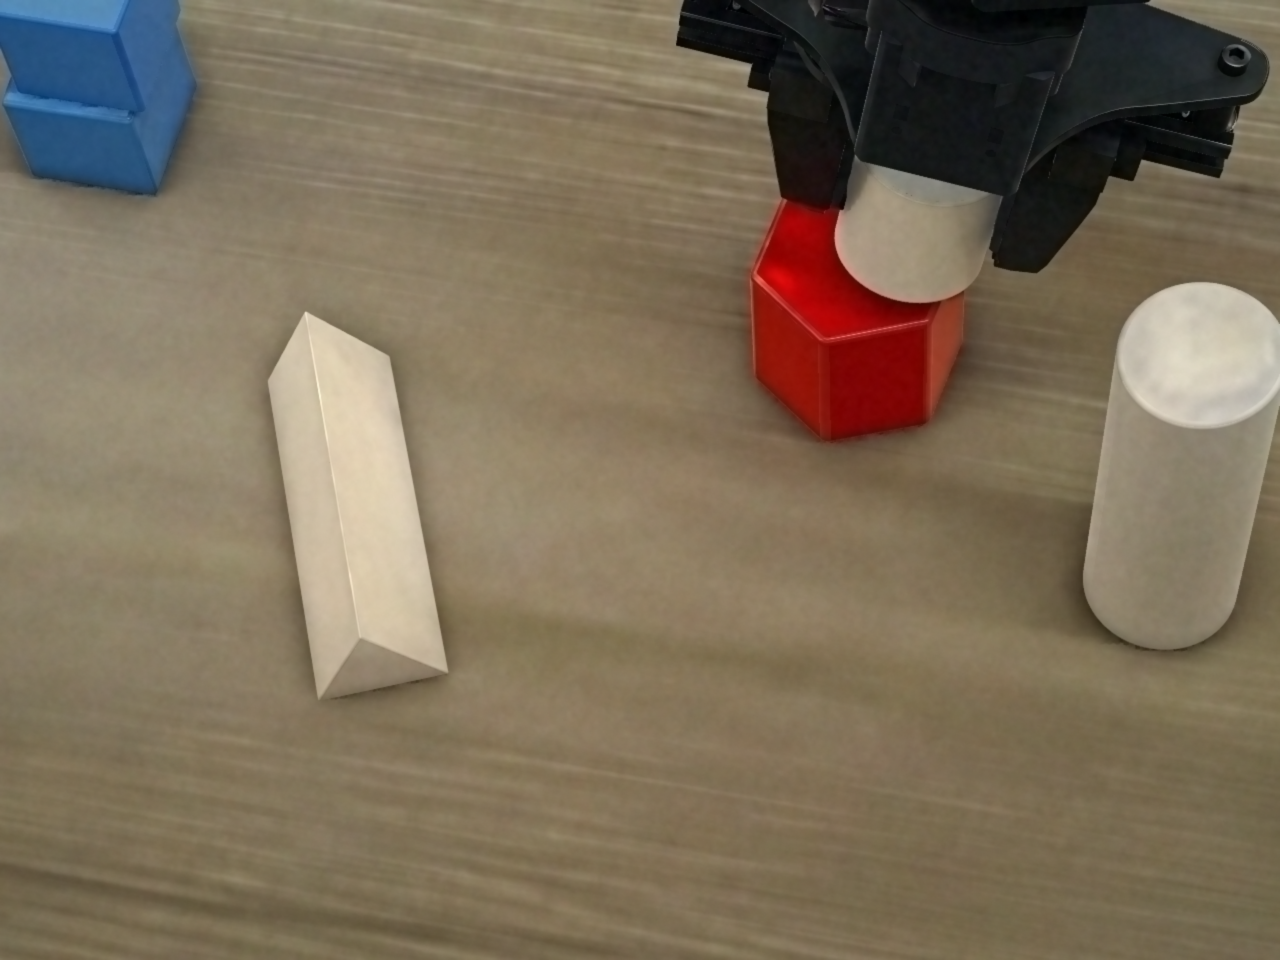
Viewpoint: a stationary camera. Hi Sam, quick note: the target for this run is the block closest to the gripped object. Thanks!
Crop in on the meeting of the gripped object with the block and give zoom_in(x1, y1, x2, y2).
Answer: zoom_in(660, 0, 1170, 510)
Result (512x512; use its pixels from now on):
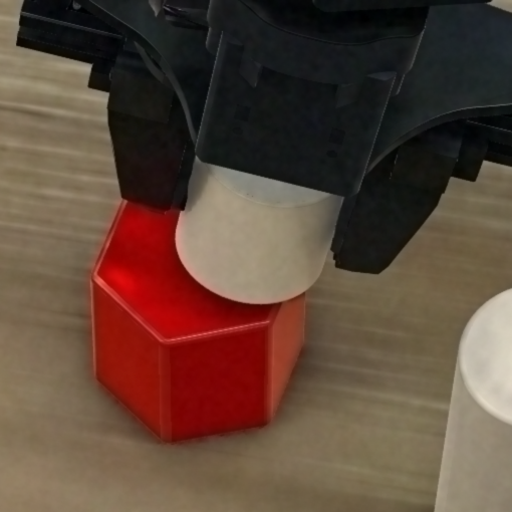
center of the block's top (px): x=199, y=255
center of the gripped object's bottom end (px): x=249, y=246
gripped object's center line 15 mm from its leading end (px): x=263, y=195
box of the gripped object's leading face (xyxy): [174, 190, 324, 305]
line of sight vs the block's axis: 32°
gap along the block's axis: 5.8 mm

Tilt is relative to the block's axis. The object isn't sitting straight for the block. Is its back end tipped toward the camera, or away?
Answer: Away

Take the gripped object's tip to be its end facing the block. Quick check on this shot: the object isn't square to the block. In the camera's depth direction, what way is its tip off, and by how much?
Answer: Toward the camera, 8°

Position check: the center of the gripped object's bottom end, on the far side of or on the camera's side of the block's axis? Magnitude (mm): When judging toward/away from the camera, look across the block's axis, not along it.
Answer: camera's side, 1.9 mm

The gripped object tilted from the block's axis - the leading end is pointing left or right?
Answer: left

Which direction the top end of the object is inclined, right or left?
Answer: It is inclined to the right.
